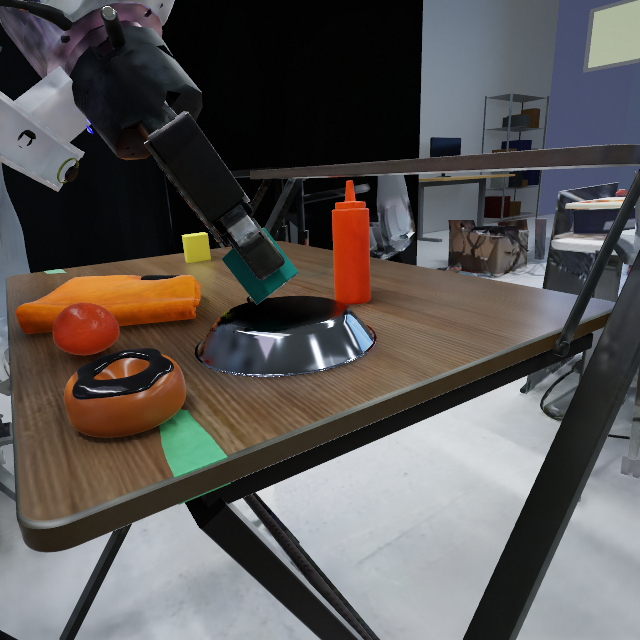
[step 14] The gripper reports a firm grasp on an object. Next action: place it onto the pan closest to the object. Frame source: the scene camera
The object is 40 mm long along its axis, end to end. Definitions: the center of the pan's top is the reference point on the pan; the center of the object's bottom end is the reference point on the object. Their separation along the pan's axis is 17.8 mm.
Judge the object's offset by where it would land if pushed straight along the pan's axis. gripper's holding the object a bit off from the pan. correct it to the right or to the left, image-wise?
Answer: to the right
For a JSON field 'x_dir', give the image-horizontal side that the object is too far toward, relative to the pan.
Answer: left
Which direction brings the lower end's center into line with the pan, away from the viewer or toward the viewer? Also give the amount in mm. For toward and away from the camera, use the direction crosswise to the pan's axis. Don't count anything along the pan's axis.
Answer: Unclear from this view: somewhere between 4 mm toward and 8 mm away. A closer look or another angle would help.
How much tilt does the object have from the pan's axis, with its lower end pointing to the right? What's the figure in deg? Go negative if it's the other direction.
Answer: 33
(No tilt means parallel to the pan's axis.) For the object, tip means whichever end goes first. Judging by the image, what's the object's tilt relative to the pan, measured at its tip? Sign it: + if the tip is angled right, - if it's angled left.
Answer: 33°
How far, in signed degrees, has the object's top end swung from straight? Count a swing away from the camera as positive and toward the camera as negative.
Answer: +14°
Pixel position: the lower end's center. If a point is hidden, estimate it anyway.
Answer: [277, 289]
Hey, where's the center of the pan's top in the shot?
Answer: [285, 310]
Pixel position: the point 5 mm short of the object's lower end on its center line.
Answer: [273, 283]
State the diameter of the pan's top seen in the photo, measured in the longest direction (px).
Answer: 122 px
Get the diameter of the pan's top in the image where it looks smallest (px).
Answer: 34 px
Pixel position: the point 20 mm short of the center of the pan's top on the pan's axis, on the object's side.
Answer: [283, 283]
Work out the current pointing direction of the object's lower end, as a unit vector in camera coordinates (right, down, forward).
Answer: [0.61, 0.79, 0.09]
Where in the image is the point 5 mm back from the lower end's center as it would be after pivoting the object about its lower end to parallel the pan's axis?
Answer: [276, 282]
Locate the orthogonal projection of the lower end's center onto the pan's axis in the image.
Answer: [284, 286]
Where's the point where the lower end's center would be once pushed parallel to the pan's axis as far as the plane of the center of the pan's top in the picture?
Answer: [279, 312]
